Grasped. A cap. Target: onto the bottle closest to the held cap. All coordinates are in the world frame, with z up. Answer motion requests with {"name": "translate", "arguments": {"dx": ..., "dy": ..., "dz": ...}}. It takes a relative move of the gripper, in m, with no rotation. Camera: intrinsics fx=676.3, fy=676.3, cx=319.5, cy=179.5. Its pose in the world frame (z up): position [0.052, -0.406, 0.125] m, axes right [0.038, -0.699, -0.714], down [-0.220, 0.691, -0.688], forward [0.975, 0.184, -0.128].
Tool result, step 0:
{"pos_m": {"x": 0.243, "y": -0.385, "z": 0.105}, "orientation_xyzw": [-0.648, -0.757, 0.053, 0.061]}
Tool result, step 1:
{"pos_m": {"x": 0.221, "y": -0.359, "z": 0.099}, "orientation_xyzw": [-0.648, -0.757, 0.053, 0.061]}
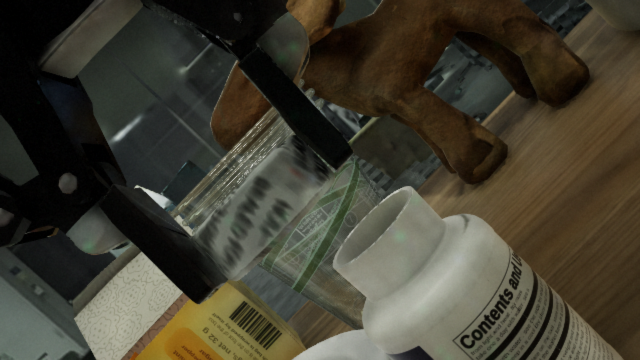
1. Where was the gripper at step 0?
{"x": 0.243, "y": -0.385, "z": 0.105}
